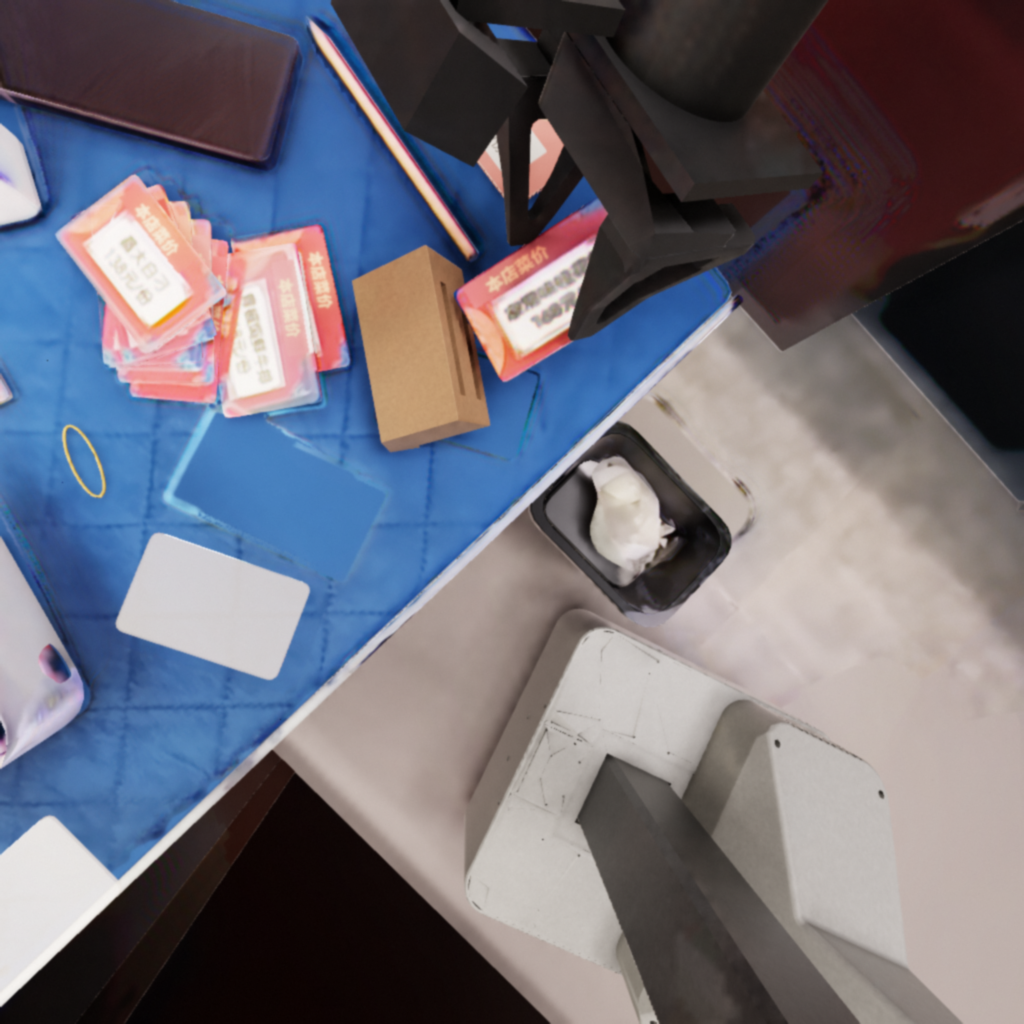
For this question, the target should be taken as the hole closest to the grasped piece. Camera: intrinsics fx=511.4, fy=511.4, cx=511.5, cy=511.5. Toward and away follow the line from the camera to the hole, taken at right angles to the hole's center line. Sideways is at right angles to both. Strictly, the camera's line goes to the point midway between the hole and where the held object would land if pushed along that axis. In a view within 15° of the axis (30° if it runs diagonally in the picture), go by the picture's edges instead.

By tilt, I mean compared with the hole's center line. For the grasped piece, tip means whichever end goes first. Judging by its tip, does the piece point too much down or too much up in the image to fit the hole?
down
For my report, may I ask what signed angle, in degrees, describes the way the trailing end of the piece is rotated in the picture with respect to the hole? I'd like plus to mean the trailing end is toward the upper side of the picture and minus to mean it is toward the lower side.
+12°
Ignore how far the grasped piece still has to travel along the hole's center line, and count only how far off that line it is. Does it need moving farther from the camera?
No.
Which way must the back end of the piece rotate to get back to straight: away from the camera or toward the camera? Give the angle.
Toward the camera, 22°
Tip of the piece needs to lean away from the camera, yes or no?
Yes
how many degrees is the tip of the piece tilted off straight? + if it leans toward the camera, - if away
+22°
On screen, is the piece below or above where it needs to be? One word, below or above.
below
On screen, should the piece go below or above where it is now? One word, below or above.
above
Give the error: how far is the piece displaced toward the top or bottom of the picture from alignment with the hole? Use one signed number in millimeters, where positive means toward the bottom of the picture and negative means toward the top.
+3.7 mm
